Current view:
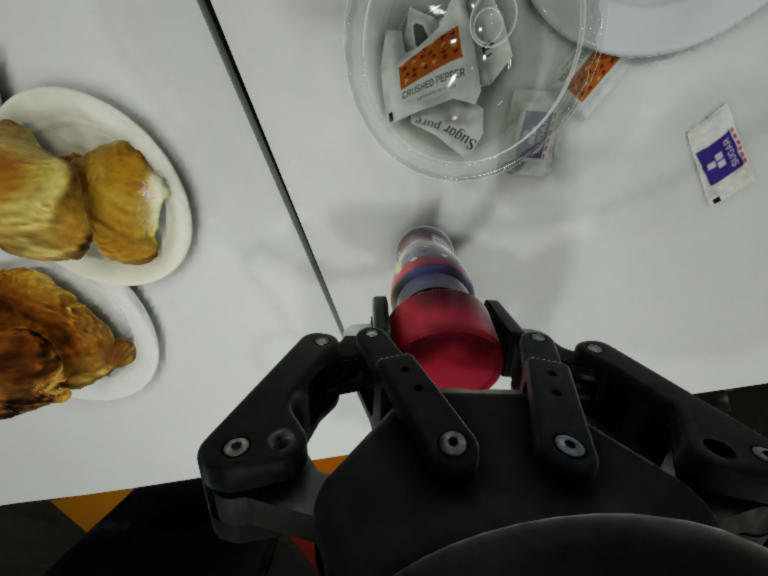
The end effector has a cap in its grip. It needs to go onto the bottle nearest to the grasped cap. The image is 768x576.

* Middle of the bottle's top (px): (436, 323)
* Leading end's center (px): (437, 329)
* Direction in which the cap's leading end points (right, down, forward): [0.01, -0.59, 0.80]
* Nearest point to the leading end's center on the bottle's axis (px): (437, 329)
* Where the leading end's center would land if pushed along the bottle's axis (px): (435, 322)
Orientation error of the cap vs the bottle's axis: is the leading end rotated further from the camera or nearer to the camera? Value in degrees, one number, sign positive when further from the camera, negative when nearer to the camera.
-11
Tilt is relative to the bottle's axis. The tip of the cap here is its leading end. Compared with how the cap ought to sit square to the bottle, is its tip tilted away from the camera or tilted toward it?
Toward it
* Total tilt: 11°
